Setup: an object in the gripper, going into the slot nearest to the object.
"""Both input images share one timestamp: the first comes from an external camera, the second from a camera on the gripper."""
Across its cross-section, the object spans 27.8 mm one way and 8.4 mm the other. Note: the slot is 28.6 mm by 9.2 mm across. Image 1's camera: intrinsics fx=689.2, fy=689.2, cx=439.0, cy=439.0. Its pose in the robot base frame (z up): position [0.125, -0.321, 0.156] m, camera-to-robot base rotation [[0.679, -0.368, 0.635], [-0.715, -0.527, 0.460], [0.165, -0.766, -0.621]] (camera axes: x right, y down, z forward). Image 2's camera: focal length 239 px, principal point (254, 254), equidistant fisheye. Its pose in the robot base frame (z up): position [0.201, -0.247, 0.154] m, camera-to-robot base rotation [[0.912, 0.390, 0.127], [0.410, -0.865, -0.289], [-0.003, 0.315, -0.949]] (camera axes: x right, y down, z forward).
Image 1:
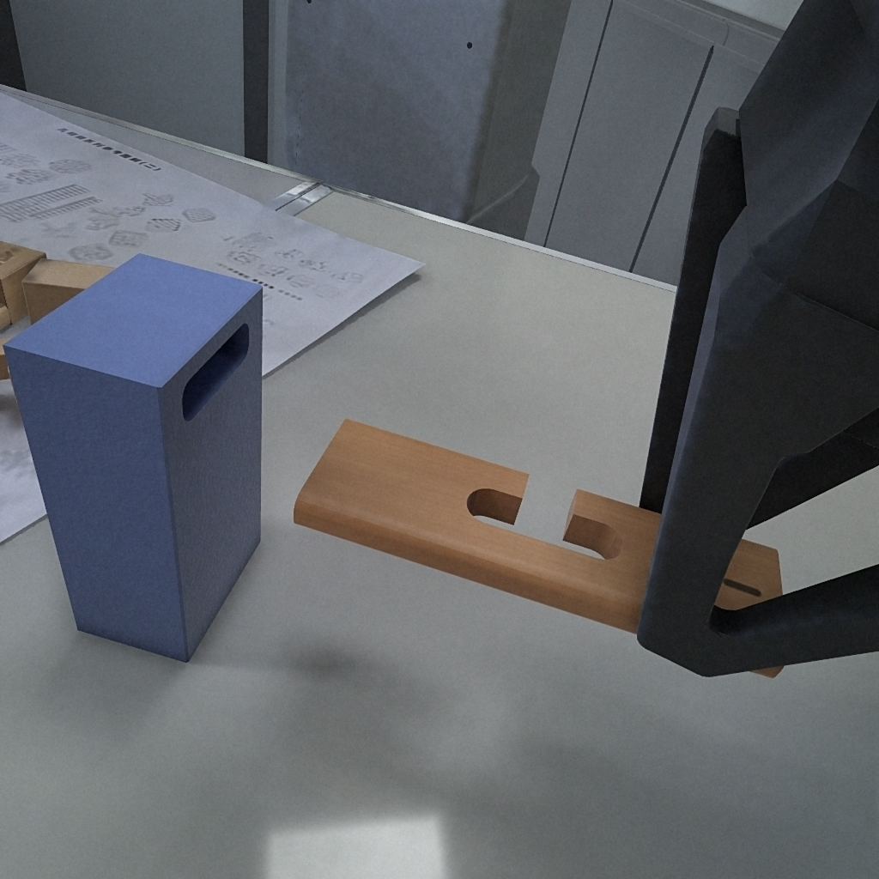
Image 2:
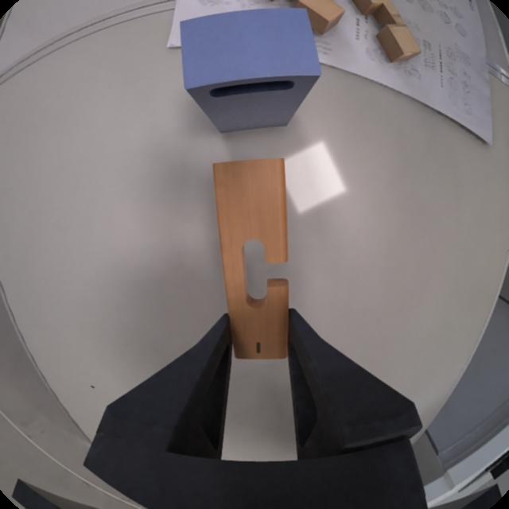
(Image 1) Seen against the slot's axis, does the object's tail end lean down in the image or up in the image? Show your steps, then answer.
Leading end at (322, 468)
50 mm back along its center line: (558, 542)
If it were straight, that would be at (559, 534)
The difference has a component of 7.7 px down in the image
At about 5.03 px/mm, that's 7.7 / 5.03 = 1.5 mm
Its tail end leans asin(1.5 / 50) = 2° that way, so its leading end points up in the image
So: Down
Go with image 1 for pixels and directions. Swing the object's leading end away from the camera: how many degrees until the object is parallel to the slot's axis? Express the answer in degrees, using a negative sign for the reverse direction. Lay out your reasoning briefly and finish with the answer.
Leading end at (322, 468)
50 mm back along its center line: (558, 542)
If it were straight, that would be at (559, 534)
The difference has a component of 1.8 px towards the camera
At about 0.75 px/mm, that's 1.8 / 0.75 = 2.4 mm
Its tail end leans asin(2.4 / 50) = 3° that way, so its leading end points away from the camera
So: -3
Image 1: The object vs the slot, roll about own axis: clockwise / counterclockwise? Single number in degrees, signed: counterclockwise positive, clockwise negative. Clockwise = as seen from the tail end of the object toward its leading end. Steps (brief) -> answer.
Across its leading end, its midline runs from (293, 516) to (347, 426)
Matched to the slot, that would run from (293, 512) to (347, 430)
So it's rolled about 5° counterclockwise
So: 5
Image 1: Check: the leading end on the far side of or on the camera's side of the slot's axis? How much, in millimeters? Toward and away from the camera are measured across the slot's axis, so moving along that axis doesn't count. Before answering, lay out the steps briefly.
Image 1: leading end at (322, 468), slot at (218, 369)
Image 2: leading end at (248, 160), slot at (252, 88)
Let g be the gap along the axis, d the offset away from image 1's camera, and s the offset downward in image 1
s ≈ 13.7 mm
In image 1 it looks 24.6 mm out along the axis: 0.92 g + 0.38 d - 0.02 s = 24.6
In image 2 it looks -5.1 mm across the axis (right is positive): 0.74 d - 0.68 s = -5.1
Solving: g = 24.7 mm, d = 5.7 mm
So: Far side, 5.7 mm
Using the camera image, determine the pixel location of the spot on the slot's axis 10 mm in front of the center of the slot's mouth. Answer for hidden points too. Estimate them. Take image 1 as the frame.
(265, 382)
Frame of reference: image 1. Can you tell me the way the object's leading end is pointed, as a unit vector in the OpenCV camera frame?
[-0.95, -0.29, 0.11]
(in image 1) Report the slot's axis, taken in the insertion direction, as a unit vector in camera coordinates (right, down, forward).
[-0.96, -0.26, 0.07]
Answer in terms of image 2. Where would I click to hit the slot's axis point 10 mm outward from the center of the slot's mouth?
(255, 114)
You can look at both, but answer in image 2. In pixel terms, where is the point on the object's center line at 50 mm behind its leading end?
(256, 280)
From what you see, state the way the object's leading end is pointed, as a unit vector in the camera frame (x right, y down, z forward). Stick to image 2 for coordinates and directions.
[-0.06, -0.95, -0.31]
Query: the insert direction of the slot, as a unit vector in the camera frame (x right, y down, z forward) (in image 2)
[-0.12, -0.94, -0.31]
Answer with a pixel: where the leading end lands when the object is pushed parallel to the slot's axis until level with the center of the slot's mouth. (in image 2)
(240, 102)
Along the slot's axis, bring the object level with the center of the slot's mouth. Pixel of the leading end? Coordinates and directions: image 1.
(210, 437)
